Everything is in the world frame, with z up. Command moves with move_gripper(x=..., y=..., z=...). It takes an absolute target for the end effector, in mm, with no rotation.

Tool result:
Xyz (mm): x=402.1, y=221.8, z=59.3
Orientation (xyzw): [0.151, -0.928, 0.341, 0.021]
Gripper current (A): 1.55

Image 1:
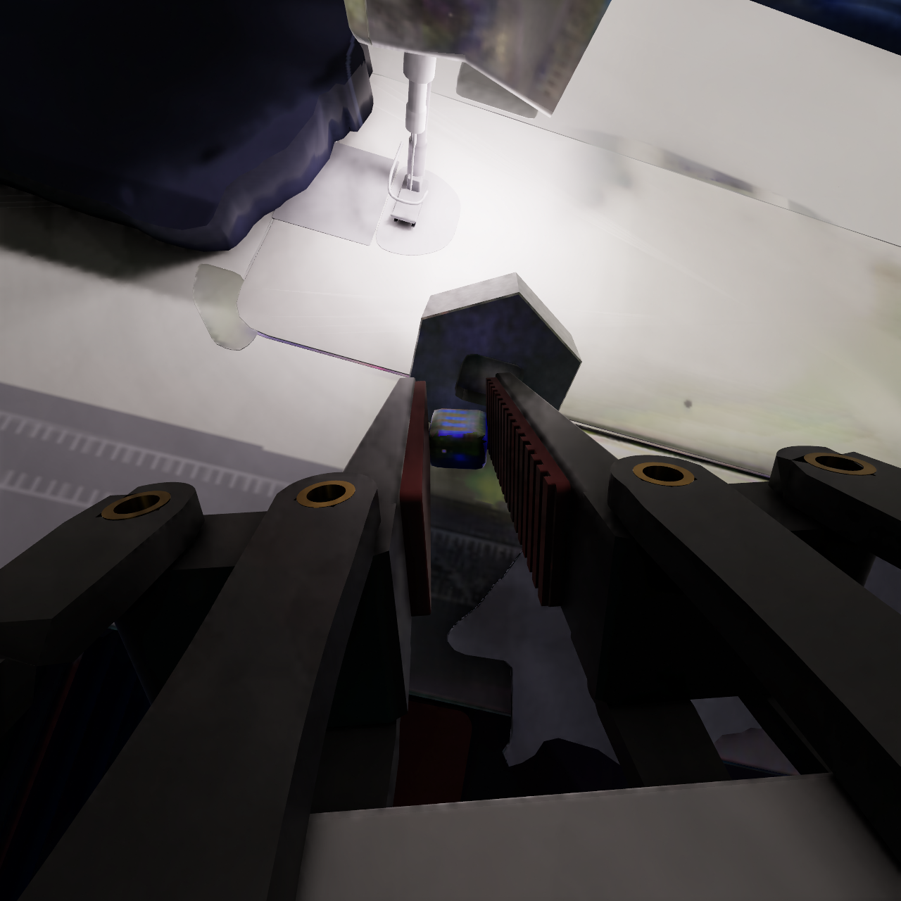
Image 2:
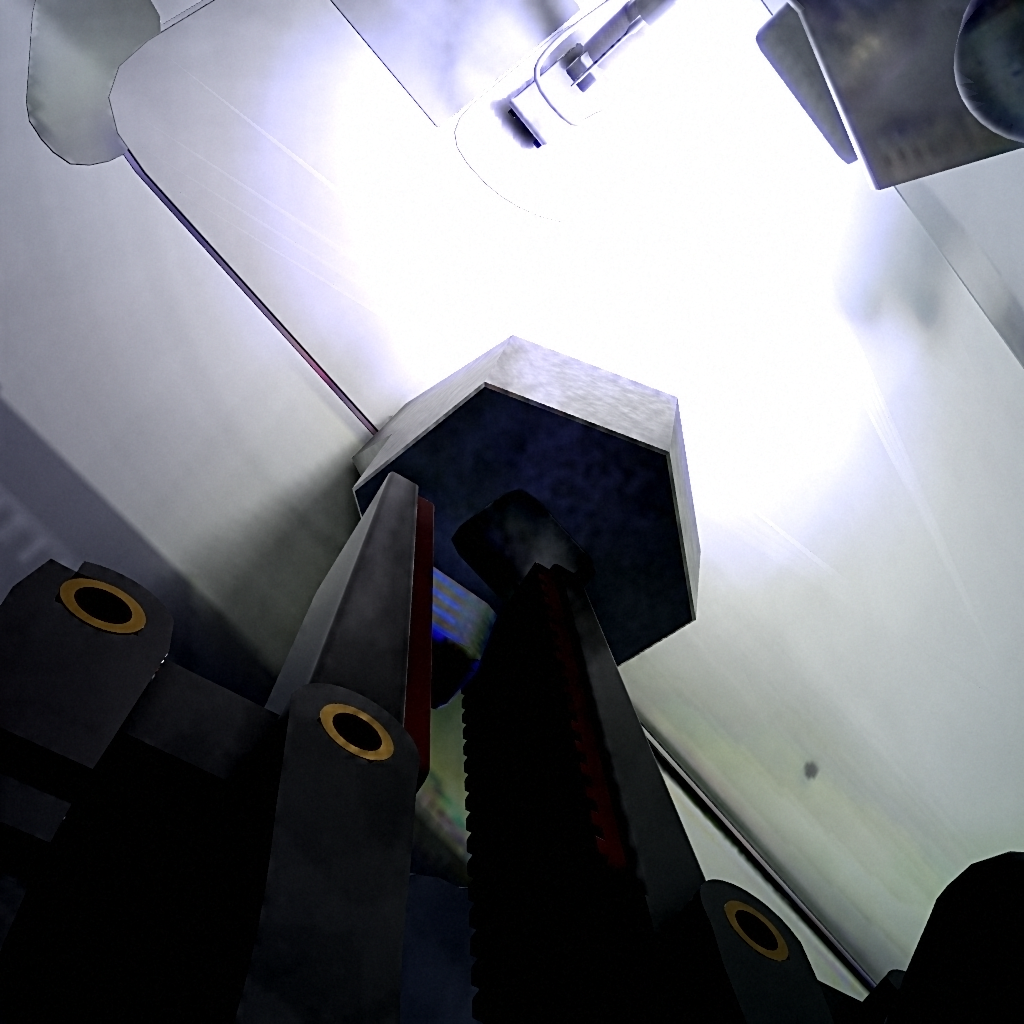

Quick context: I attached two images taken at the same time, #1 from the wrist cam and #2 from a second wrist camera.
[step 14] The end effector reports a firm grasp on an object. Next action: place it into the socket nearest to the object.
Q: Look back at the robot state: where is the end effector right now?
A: x=402.1, y=221.8, z=59.3
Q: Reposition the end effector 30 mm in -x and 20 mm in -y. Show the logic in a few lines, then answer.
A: Now at x=402.1, y=221.8, z=59.3
Move by x=-30.0, y=-20.0, z=0.0
x: 402.1 - 30.0 = 372.1
y: 221.8 - 20.0 = 201.8
z: 59.3 + 0.0 = 59.3
Final answer: move_gripper(x=372.1, y=201.8, z=59.3)
